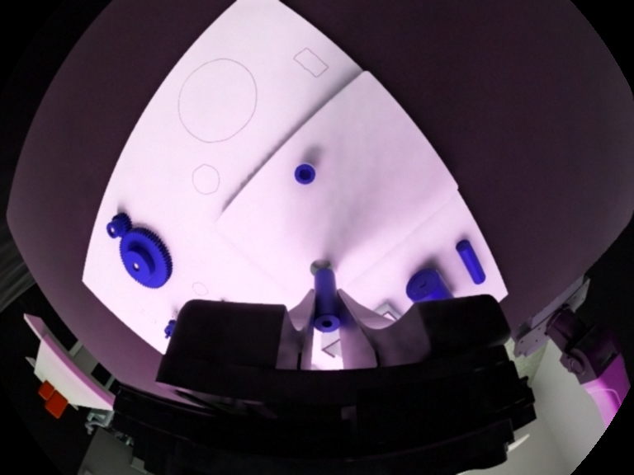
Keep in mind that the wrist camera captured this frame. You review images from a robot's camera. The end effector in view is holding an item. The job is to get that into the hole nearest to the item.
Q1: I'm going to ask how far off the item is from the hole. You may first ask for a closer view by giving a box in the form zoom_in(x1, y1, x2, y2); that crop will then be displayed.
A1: zoom_in(270, 230, 370, 330)
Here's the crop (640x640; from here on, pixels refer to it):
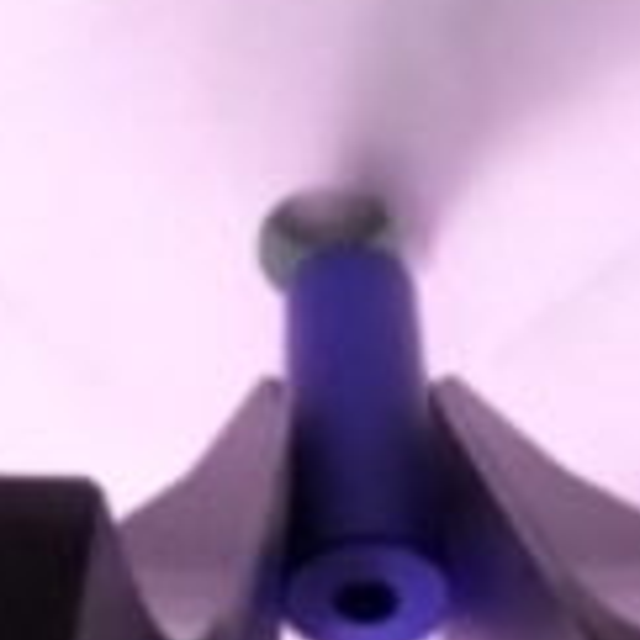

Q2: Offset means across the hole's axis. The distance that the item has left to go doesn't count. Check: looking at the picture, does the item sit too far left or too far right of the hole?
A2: Too far right

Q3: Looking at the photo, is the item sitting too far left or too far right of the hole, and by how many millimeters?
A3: Too far right, 2.2 mm

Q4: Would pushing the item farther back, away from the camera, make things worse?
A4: Yes
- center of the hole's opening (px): [330, 248]
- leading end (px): [350, 299]
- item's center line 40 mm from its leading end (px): [363, 535]
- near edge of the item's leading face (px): [349, 242]
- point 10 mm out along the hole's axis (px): [331, 295]
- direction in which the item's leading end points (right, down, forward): [0.00, -0.41, 0.91]
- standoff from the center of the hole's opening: 0.0064 m
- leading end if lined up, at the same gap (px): [331, 277]
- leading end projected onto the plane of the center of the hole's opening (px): [349, 270]
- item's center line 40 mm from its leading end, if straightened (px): [361, 532]
